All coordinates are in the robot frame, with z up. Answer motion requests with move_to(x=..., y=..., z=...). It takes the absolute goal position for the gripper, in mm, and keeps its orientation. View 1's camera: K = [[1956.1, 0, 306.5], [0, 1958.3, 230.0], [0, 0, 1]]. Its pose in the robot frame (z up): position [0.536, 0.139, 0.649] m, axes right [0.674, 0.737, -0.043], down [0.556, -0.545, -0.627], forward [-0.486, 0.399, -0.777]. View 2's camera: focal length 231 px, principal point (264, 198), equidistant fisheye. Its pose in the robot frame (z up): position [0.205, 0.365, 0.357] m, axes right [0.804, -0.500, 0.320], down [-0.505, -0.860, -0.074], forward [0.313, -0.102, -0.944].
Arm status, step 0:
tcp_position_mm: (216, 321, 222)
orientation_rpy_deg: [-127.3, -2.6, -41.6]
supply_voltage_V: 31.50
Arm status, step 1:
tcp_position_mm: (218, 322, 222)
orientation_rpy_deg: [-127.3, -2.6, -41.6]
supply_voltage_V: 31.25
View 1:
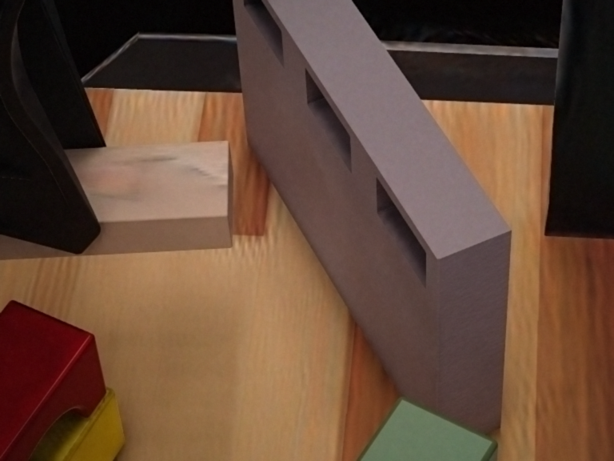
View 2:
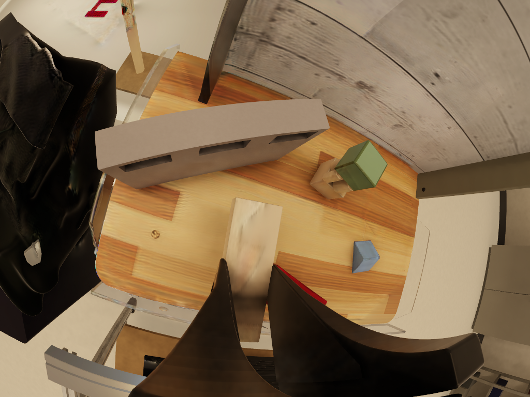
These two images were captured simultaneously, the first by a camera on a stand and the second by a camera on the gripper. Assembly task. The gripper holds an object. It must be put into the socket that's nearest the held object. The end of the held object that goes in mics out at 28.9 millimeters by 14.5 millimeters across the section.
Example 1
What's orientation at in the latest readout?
[-127.3, -2.6, -41.6]
